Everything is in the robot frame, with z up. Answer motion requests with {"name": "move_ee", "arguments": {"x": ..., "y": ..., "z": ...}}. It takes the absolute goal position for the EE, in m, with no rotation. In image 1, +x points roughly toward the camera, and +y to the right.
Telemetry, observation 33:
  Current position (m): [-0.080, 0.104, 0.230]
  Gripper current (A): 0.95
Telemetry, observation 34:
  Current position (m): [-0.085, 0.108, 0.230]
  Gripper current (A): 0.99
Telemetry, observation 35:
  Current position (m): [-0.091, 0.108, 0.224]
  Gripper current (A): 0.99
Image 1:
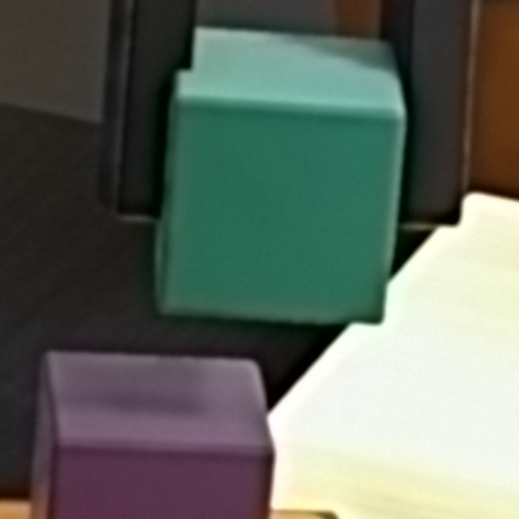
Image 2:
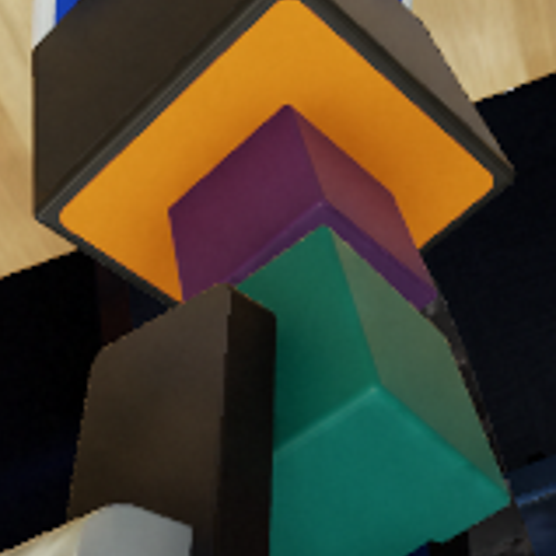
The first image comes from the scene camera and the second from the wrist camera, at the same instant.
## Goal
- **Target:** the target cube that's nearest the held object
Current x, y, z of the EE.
[-0.091, 0.108, 0.224]

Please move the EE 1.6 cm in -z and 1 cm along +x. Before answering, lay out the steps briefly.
Now at [-0.091, 0.108, 0.224]
Move by [0.010, 0.000, -0.016]
x: -0.091 + 0.010 = -0.081
y: 0.108 + 0.000 = 0.108
z: 0.224 - 0.016 = 0.208
So: {"name": "move_ee", "arguments": {"x": -0.081, "y": 0.108, "z": 0.208}}

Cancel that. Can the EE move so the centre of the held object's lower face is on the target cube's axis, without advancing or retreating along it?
{"name": "move_ee", "arguments": {"x": -0.094, "y": 0.097, "z": 0.224}}
